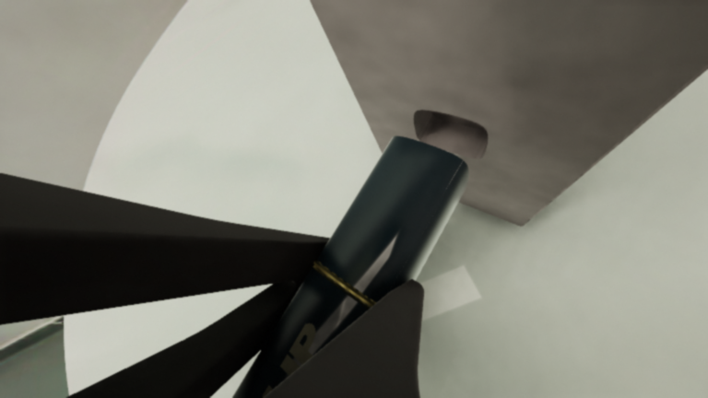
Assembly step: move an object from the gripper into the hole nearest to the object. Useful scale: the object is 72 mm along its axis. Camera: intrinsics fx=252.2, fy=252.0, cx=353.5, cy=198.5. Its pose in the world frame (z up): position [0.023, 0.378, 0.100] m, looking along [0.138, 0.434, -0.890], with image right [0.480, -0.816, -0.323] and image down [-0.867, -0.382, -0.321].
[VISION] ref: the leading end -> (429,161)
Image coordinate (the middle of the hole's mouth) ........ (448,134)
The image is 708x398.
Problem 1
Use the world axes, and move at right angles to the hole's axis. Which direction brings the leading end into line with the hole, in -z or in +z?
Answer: -z
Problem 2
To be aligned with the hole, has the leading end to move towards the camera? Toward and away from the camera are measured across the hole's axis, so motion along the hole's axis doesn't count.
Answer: no
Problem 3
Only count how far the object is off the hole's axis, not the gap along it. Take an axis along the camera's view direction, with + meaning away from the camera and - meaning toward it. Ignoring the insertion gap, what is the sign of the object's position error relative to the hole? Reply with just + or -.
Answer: -
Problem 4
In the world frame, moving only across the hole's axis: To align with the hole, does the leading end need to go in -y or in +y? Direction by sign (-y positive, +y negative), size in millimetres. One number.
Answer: -0.6
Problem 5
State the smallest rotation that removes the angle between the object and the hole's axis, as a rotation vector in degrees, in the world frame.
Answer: [0, -1, 2]
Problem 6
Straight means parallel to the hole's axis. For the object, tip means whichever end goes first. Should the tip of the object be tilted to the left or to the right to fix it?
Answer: The tip should be tilted to the left.
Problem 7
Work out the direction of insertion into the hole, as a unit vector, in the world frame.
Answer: [1.00, 0.00, 0.00]
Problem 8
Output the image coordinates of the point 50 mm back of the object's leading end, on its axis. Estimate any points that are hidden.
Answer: (327,336)
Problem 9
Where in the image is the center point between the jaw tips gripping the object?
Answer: (366,279)
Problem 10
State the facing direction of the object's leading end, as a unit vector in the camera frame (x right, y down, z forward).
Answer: [0.52, -0.84, 0.14]
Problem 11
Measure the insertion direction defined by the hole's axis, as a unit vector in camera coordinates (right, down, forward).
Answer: [0.48, -0.87, 0.14]
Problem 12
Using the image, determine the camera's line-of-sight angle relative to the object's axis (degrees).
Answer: 66 deg
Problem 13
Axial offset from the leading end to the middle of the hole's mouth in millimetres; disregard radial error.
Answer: 13.1 mm
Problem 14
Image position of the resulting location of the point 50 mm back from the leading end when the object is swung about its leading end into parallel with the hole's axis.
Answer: (335,340)
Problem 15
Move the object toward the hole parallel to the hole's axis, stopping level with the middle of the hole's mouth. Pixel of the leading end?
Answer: (450,120)
